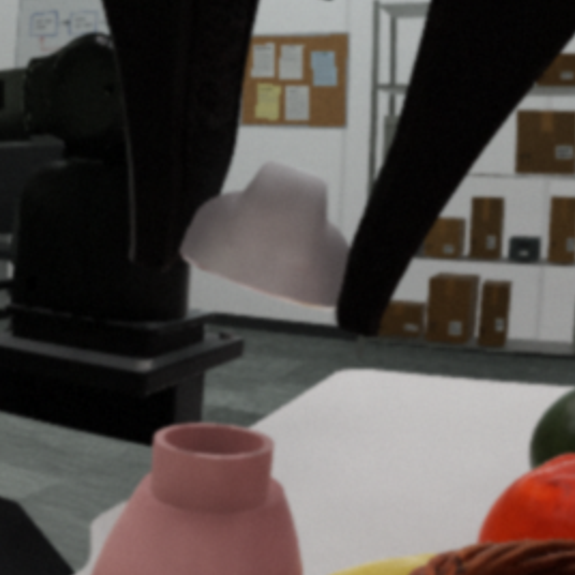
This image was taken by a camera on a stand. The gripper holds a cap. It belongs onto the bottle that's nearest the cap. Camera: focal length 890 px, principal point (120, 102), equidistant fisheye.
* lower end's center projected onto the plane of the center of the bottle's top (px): (248, 429)
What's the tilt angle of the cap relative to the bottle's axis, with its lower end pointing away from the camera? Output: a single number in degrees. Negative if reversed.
+1
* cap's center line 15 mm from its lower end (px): (289, 194)
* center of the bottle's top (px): (213, 439)
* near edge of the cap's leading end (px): (259, 294)
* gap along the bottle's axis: 25 mm
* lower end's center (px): (259, 281)
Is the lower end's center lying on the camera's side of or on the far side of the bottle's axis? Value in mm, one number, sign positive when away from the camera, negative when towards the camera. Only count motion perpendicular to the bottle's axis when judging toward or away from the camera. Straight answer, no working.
+7
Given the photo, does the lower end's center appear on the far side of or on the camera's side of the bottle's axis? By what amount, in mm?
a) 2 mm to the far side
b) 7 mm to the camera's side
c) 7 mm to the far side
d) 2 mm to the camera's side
c
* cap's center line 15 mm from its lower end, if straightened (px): (264, 189)
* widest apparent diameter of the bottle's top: 120 px
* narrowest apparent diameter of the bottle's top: 34 px
